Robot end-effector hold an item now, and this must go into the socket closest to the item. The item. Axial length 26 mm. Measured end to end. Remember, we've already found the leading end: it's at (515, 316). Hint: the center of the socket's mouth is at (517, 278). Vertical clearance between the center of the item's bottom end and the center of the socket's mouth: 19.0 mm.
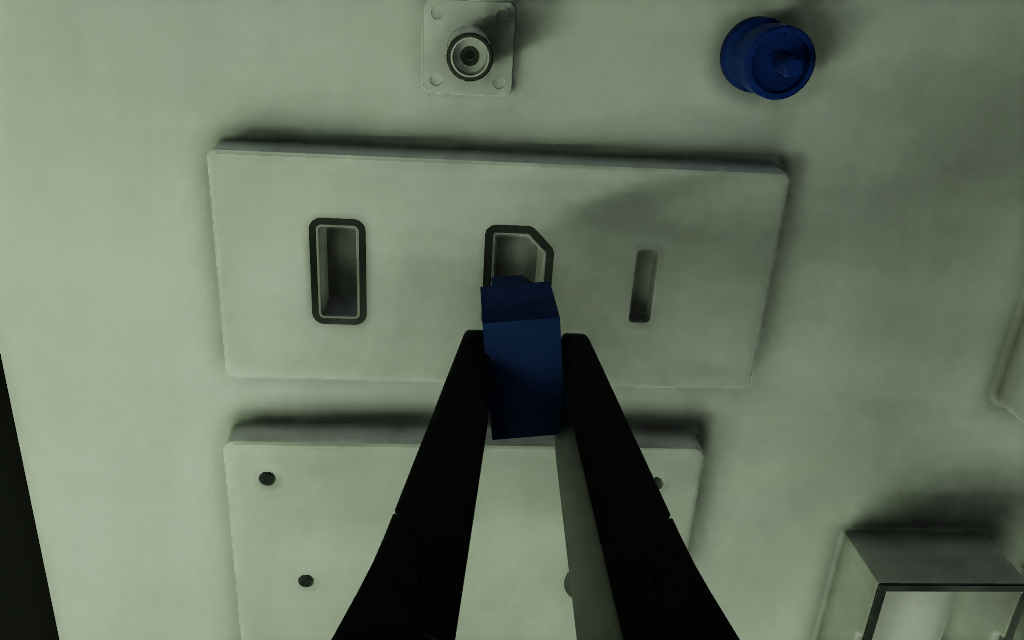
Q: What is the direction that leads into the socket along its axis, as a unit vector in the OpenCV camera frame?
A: [-0.06, -0.40, 0.91]

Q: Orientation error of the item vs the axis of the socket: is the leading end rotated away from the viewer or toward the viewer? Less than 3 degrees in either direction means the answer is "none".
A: none

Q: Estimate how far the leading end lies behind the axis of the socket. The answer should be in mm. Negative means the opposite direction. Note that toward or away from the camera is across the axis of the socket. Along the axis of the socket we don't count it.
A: 0.2

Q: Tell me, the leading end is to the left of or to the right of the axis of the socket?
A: Left

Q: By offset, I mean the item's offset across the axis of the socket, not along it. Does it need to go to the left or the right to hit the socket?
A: right

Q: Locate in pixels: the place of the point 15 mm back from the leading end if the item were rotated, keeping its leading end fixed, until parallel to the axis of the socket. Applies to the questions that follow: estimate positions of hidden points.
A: (520, 351)

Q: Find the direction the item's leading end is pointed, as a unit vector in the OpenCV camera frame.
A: [-0.06, -0.40, 0.92]
